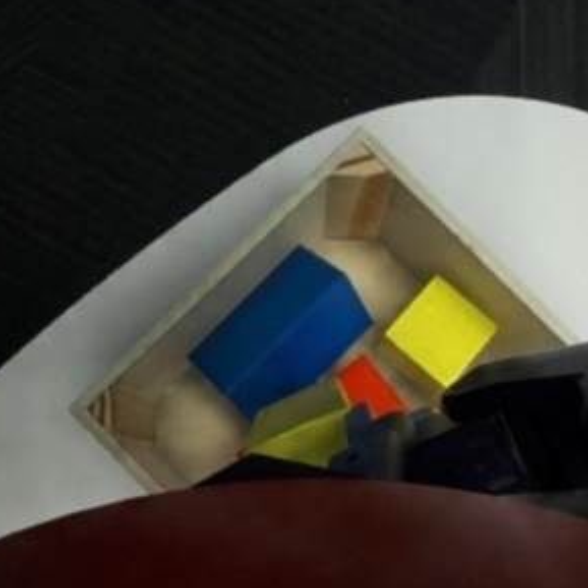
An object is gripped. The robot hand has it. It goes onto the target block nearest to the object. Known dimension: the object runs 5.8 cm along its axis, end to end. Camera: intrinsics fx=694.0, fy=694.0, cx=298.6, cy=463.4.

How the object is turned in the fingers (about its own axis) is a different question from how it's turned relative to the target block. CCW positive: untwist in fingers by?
+5°

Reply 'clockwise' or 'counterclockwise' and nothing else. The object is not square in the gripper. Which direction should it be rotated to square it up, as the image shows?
counterclockwise

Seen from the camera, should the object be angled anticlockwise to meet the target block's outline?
Yes

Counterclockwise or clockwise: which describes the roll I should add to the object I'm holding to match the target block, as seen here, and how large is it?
Counterclockwise, 13°.

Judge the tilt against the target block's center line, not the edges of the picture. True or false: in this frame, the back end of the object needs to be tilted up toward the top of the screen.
True

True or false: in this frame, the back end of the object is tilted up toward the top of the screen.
False

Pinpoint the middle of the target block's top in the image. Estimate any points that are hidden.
(324, 435)

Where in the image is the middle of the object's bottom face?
(315, 431)

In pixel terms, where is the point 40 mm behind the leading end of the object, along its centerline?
(316, 461)

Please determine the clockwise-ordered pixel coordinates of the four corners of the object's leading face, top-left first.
(256, 411), (336, 373), (373, 452), (294, 488)

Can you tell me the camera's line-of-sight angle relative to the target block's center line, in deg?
4°

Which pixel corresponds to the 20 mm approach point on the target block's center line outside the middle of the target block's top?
(325, 431)

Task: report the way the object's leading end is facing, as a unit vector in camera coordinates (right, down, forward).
[0.01, -0.24, 0.97]

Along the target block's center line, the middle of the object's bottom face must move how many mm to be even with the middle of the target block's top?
Hard to tell when looking along the axis: probably 7 to 33 mm. A side view would settle it.

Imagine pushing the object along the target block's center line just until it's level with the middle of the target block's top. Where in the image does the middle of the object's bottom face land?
(314, 435)

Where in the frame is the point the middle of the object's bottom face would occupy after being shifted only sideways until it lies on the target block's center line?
(325, 431)
